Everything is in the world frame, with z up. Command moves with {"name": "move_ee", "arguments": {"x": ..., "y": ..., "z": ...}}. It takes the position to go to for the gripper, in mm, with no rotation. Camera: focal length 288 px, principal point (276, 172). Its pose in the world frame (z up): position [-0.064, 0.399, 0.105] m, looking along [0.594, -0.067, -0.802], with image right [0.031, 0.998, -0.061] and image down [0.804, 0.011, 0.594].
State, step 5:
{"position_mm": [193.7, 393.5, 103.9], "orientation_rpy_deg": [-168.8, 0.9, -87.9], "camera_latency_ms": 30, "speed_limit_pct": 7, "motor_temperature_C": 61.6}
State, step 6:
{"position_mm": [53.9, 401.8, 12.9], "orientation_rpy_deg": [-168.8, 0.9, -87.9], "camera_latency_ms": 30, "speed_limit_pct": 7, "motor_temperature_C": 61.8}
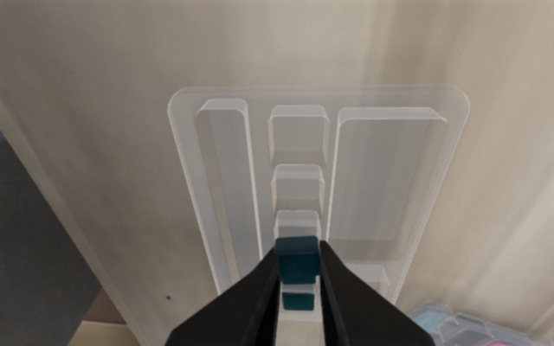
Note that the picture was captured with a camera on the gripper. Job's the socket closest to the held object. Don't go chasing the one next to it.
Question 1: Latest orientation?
[-168.8, 0.9, -87.9]
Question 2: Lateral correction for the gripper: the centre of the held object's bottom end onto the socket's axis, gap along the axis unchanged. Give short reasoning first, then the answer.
Now at [53.9, 401.8, 12.9]
Move by [-2.0, -0.5, 0.0]
x: 53.9 - 2.0 = 51.9
y: 401.8 - 0.5 = 401.3
z: 12.9 + 0.0 = 12.9
Answer: {"name": "move_ee", "arguments": {"x": 51.9, "y": 401.3, "z": 12.9}}
